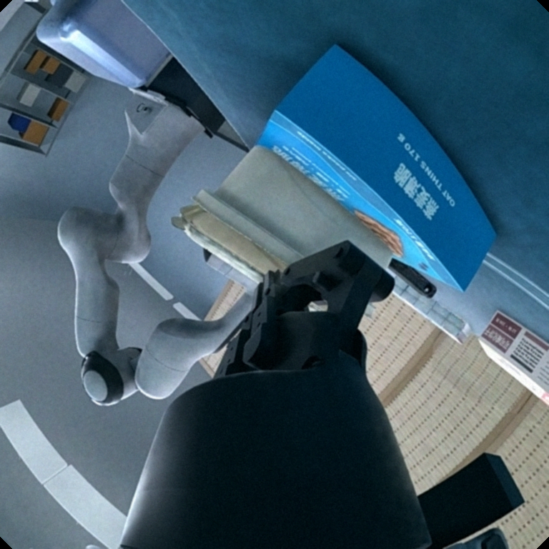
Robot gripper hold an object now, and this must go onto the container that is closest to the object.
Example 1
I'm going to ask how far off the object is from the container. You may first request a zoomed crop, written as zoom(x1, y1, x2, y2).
zoom(120, 100, 420, 400)
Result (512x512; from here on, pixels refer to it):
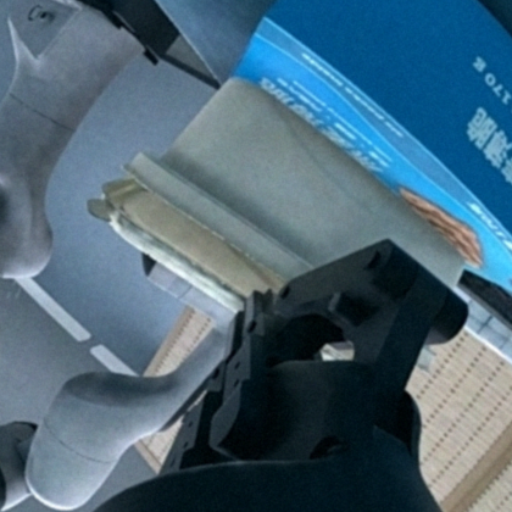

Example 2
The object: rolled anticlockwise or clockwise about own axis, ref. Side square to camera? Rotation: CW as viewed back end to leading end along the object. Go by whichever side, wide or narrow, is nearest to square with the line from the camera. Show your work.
Across its leading end, its midline runs from (126, 174) to (386, 350)
Square to the camera, that would run from (136, 174) to (392, 362)
So it's rolled about 11° clockwise
Final answer: Clockwise

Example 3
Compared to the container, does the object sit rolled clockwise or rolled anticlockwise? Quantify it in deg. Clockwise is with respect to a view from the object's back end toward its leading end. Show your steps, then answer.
Across its leading end, its midline runs from (126, 174) to (386, 350)
Matched to the container, that would run from (122, 176) to (381, 343)
So it's rolled about 6° anticlockwise
Final answer: Anticlockwise, 6°

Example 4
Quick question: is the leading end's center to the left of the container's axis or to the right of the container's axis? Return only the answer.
Left

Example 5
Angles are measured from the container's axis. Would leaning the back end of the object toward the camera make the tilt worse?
No

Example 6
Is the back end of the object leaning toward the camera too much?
No

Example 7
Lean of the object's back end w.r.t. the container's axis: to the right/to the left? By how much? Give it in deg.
Left, 1°

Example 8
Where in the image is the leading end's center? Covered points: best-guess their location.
(265, 267)

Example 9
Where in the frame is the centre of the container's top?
(278, 260)

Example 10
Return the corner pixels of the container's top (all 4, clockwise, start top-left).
(110, 166), (142, 161), (358, 307), (449, 392)

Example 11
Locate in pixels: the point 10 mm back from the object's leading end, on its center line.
(254, 281)

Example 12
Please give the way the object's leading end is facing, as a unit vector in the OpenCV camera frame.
[0.58, -0.77, -0.26]

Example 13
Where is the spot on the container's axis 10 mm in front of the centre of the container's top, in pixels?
(267, 276)

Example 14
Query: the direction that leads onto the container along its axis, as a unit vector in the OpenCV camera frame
[0.58, -0.80, -0.16]

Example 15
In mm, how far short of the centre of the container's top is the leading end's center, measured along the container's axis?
8.6 mm

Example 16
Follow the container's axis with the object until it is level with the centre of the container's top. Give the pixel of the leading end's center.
(274, 254)

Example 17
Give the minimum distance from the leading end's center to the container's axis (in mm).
17.2 mm
